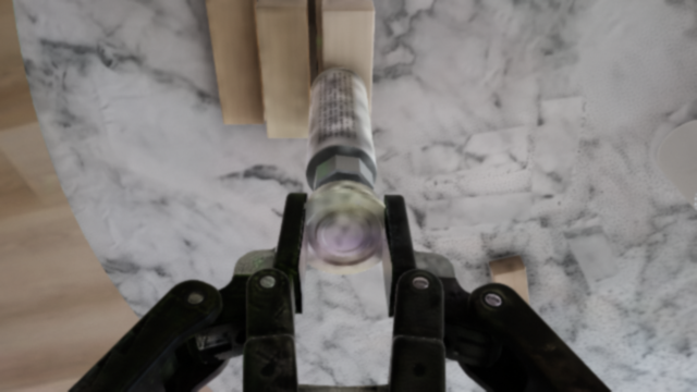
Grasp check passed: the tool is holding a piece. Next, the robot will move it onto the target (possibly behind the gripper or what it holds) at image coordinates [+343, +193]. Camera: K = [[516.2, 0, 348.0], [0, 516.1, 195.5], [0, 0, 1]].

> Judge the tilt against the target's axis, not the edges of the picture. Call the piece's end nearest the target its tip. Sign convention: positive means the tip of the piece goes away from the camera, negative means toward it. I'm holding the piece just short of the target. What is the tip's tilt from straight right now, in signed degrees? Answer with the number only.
4

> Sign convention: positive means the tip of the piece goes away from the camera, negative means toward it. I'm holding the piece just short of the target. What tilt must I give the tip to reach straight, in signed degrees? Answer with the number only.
-4

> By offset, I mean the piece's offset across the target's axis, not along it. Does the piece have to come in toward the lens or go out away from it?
out
